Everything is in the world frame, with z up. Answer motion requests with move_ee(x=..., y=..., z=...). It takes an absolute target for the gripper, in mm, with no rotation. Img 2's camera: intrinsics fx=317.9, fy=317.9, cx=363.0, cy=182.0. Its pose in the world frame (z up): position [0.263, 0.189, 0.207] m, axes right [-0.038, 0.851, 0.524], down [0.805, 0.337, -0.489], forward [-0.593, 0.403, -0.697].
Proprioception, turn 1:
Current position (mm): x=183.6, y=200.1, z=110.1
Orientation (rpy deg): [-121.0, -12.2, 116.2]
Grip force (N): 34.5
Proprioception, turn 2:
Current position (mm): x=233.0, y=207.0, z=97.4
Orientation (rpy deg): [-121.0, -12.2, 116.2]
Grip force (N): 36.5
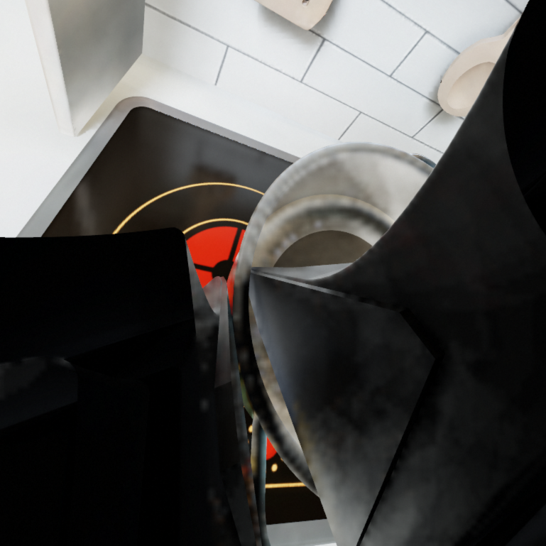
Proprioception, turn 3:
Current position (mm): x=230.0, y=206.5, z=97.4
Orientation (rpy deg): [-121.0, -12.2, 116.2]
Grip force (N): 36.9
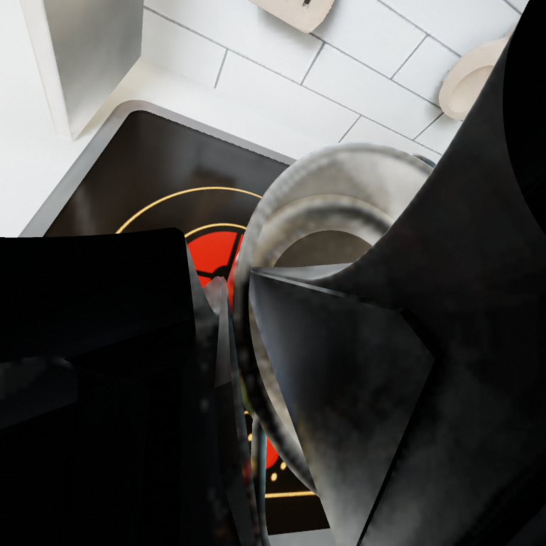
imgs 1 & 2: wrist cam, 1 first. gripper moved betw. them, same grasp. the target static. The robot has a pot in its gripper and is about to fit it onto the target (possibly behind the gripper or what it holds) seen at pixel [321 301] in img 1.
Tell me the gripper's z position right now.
97.4
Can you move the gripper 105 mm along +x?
move_ee(x=335.0, y=206.5, z=97.4)
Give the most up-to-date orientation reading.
[-121.0, -12.2, 116.2]
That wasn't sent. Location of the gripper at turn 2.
x=233.0, y=207.0, z=97.4
